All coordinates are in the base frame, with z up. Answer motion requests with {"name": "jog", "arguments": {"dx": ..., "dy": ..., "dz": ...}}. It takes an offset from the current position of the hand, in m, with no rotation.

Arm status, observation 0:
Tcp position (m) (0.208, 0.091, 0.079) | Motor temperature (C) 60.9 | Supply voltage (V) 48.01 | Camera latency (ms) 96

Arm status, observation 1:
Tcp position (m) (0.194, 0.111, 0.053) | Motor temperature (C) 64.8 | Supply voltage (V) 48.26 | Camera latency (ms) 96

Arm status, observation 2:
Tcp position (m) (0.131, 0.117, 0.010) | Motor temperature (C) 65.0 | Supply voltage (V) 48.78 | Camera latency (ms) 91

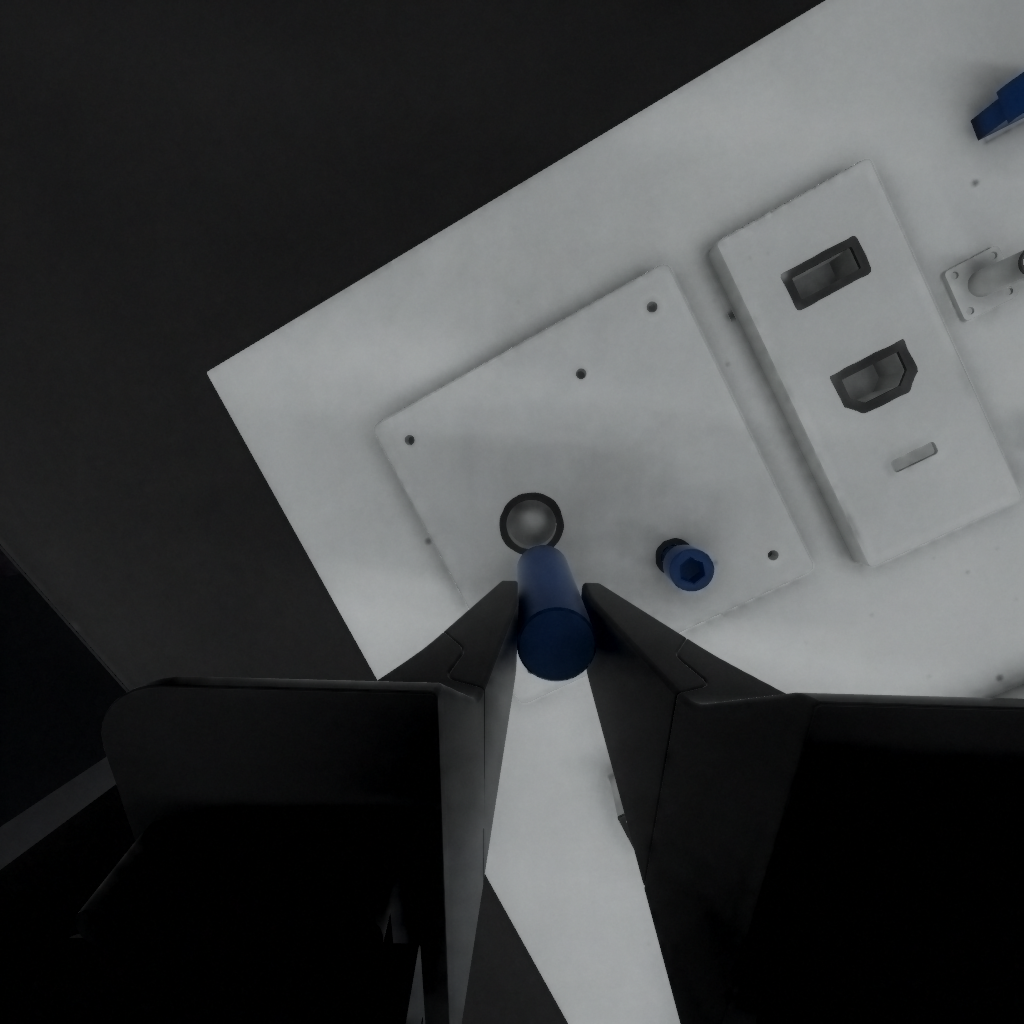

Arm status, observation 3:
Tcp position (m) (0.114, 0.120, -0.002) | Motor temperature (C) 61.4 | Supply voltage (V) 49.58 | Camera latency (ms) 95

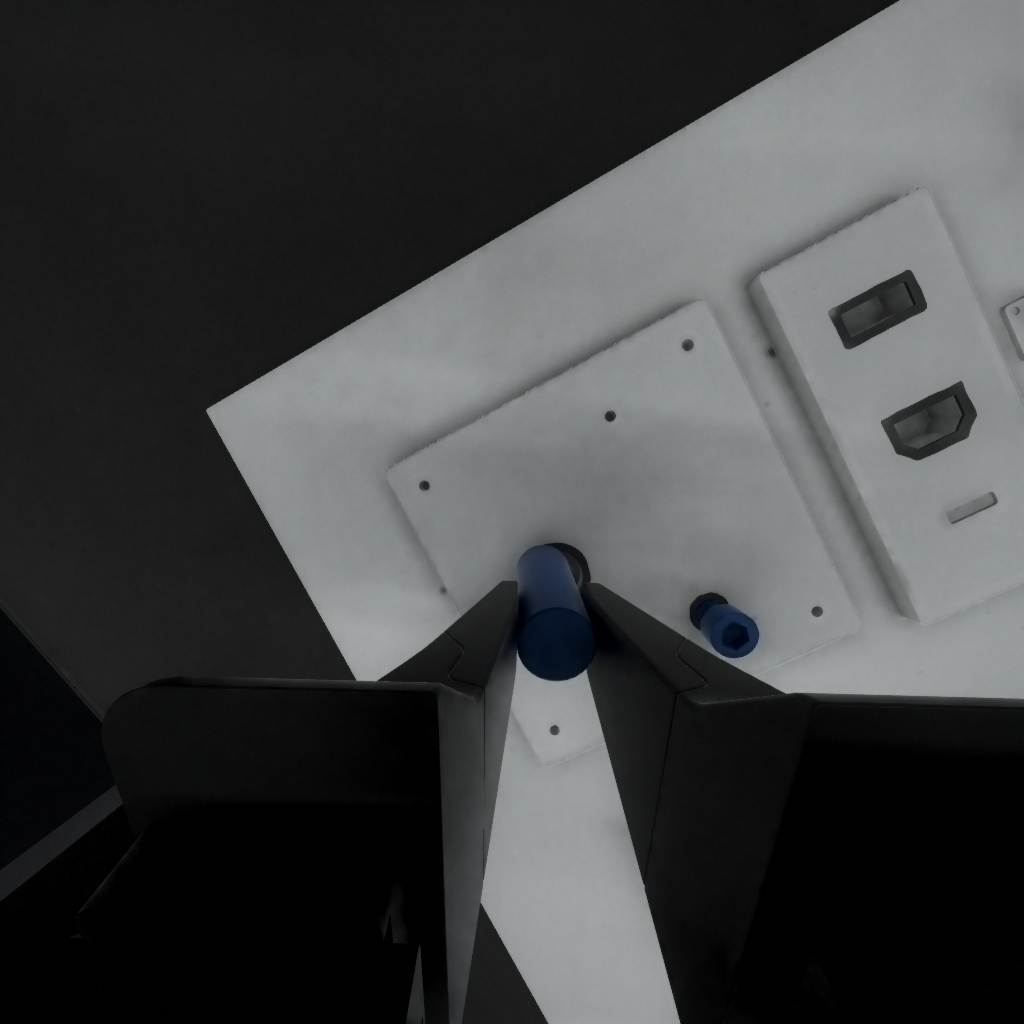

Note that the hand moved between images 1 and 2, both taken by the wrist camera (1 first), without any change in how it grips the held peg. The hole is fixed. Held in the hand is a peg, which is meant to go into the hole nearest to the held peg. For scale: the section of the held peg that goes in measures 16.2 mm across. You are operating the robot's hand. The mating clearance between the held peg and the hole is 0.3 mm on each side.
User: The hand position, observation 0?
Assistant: (0.208, 0.091, 0.079)
